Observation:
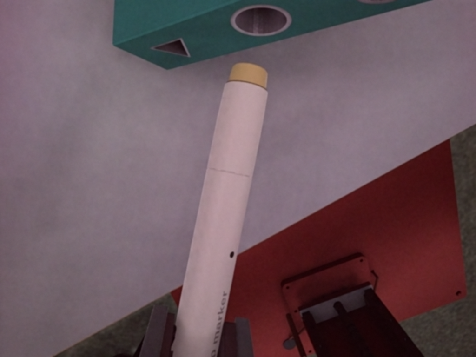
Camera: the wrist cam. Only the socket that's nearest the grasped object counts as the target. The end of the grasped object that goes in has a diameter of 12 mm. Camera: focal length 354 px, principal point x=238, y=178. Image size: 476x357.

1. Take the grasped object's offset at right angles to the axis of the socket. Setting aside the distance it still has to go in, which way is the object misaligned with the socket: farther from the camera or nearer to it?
Farther
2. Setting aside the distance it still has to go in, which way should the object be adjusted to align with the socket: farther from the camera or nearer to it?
Nearer
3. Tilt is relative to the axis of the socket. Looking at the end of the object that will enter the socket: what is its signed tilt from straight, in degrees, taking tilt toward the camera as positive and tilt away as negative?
2°
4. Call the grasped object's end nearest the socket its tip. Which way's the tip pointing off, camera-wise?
Toward the camera.
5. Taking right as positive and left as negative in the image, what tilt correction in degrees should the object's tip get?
-10°
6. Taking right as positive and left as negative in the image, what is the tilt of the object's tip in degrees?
10°
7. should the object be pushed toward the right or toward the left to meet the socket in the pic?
toward the right
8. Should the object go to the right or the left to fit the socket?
It should go to the right.
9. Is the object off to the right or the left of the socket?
It's off to the left.
